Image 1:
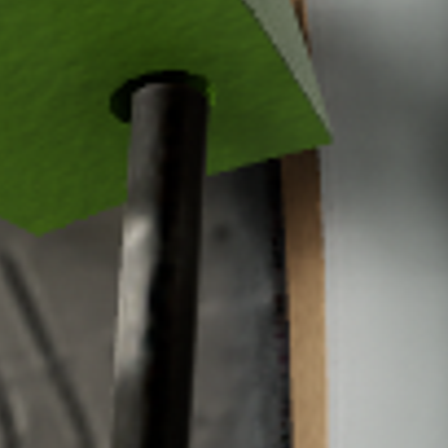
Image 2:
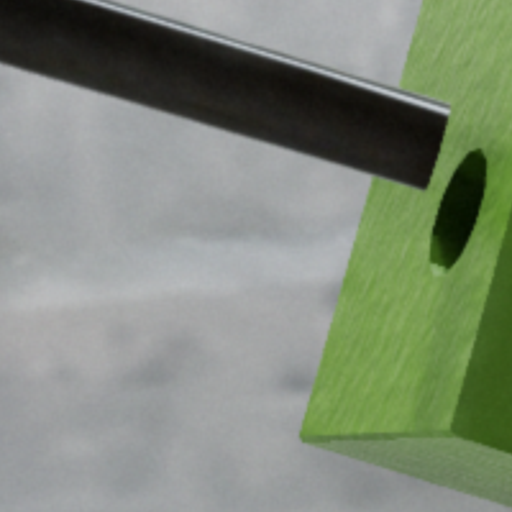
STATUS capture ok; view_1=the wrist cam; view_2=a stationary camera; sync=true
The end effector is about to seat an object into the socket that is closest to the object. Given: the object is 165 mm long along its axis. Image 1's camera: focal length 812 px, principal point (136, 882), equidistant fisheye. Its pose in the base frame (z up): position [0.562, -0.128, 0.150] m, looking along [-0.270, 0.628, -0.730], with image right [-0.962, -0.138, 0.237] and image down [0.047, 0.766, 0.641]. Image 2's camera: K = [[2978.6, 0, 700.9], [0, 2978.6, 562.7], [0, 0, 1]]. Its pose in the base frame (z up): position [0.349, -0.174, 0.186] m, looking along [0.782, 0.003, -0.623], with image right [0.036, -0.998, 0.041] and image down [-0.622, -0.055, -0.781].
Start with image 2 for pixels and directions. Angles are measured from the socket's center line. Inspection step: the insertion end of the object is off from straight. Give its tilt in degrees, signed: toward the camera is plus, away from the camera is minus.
13°

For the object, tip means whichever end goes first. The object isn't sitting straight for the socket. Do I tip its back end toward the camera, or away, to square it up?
Toward

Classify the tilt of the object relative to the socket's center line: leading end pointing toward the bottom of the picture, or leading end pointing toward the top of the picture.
Up

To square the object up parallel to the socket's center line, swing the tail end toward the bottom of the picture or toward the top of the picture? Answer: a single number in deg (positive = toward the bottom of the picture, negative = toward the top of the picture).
-3

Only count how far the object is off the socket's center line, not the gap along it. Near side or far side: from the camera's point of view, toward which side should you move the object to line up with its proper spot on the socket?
Far side

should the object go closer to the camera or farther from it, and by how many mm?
farther from the camera, 1.3 mm

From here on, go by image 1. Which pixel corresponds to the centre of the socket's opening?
(162, 99)

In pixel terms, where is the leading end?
(170, 100)

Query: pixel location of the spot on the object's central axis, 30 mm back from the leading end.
(153, 386)

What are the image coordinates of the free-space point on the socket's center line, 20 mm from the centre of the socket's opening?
(196, 260)

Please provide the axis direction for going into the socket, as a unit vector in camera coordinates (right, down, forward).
[-0.14, -0.95, -0.29]

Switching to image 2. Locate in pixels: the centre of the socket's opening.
(457, 212)

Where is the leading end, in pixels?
(437, 147)

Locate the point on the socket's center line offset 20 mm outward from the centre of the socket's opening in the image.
(209, 125)

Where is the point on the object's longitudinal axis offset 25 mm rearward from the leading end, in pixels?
(110, 48)

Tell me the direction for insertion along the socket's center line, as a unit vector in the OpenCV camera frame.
[0.88, 0.27, 0.40]

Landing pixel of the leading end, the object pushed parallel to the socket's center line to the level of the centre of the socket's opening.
(479, 163)

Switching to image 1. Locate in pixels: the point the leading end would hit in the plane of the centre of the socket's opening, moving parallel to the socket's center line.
(164, 75)

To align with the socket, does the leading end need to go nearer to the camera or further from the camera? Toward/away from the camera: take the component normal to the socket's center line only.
Further

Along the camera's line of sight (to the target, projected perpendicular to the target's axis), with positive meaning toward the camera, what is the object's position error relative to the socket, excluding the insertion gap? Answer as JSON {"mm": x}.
{"mm": 4.2}
